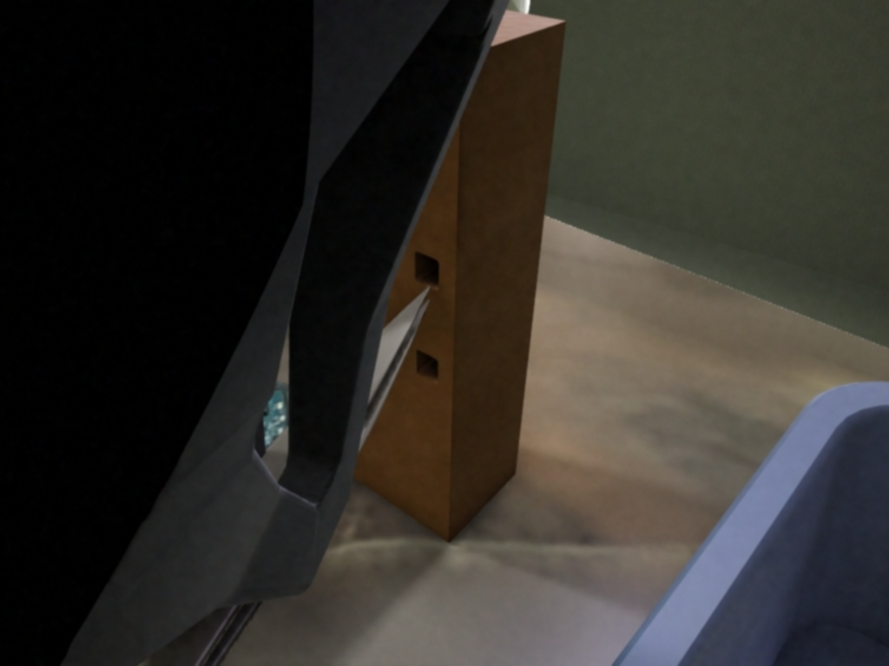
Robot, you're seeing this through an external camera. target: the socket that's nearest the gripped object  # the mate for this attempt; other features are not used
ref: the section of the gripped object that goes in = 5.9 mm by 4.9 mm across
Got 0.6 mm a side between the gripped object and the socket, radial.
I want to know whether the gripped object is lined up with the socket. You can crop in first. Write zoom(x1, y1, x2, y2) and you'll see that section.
zoom(300, 230, 510, 440)
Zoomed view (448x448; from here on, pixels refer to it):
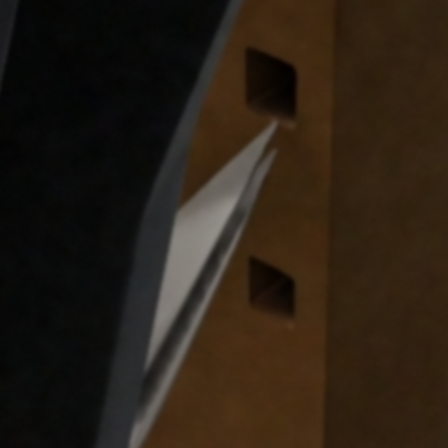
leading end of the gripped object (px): (275, 137)
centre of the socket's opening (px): (270, 88)
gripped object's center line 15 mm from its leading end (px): (220, 215)
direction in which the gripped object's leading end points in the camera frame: [0.30, -0.49, 0.82]
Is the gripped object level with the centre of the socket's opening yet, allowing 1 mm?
yes
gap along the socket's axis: 0.6 mm
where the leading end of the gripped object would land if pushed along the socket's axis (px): (280, 134)
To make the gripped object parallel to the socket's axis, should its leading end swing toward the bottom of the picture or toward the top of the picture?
down
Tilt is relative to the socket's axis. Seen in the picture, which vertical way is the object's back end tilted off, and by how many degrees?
Down, 11°
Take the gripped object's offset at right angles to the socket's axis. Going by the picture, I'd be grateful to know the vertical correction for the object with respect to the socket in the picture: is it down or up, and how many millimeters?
Up, 4.1 mm
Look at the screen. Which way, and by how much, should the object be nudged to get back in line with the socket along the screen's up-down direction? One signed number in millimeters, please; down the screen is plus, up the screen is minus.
-4.1 mm
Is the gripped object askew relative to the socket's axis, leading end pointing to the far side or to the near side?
far side
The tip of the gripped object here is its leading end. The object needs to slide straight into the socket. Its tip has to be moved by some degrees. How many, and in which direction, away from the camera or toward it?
20 degrees, toward the camera.
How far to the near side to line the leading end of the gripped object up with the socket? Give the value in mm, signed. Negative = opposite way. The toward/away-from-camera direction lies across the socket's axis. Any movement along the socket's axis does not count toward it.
+2.5
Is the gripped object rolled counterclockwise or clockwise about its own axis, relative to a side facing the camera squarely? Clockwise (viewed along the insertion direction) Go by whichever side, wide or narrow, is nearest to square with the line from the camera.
counterclockwise
